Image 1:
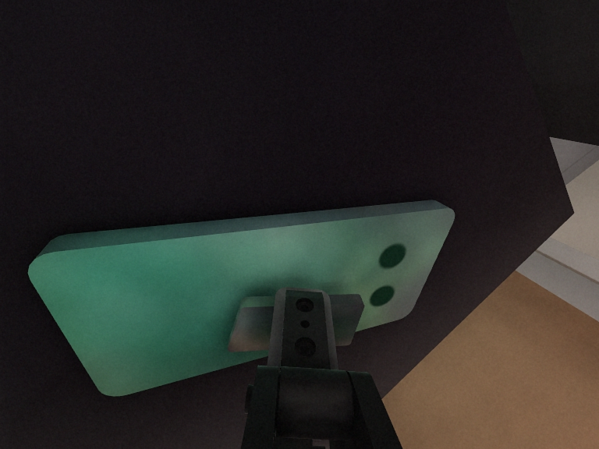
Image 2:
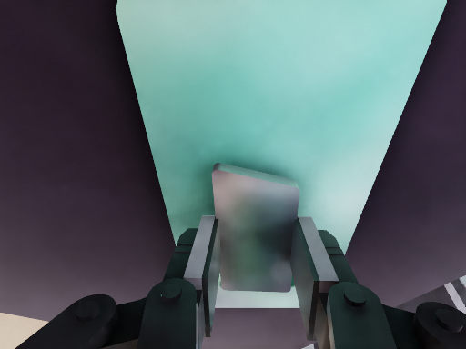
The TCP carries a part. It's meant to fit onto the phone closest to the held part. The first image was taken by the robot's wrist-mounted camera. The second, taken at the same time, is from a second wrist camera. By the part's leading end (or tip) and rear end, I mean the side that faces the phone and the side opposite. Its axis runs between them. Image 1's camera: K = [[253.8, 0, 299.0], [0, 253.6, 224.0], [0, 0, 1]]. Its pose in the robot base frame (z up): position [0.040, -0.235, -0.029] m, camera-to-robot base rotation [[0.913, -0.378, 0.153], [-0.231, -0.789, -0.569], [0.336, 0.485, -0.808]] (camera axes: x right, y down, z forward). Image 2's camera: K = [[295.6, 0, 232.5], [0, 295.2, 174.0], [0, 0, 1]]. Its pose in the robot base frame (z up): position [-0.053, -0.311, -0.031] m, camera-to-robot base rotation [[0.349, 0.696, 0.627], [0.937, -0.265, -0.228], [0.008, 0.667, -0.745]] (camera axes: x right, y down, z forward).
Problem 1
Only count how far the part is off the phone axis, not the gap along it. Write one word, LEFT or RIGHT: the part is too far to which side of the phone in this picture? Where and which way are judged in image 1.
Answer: LEFT
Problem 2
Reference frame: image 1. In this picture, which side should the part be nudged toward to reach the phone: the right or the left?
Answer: It should be nudged toward the right.
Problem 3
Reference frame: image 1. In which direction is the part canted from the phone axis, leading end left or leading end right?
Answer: Right
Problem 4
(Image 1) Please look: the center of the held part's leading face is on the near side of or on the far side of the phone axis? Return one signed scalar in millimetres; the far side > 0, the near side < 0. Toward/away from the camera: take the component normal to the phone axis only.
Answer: 3.0
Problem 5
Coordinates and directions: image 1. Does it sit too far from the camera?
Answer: Yes.
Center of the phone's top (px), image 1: (294, 297)
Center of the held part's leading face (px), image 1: (293, 318)
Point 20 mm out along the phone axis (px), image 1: (309, 332)
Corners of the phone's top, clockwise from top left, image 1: (16, 255), (460, 206), (413, 316), (102, 403)
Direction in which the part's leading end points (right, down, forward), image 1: [-0.10, -0.52, 0.85]
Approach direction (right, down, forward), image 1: [-0.34, -0.48, 0.81]
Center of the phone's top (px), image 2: (264, 218)
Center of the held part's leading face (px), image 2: (255, 229)
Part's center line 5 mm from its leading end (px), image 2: (255, 237)
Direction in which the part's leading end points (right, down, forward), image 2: [0.03, -0.47, 0.88]
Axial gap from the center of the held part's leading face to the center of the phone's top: 8.0 mm
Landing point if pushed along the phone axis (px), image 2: (254, 213)
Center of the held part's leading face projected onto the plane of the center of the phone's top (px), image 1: (288, 305)
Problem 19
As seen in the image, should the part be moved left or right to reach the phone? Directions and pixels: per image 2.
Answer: Right
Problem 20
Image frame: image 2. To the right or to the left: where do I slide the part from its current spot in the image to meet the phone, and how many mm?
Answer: To the right, 4.0 mm
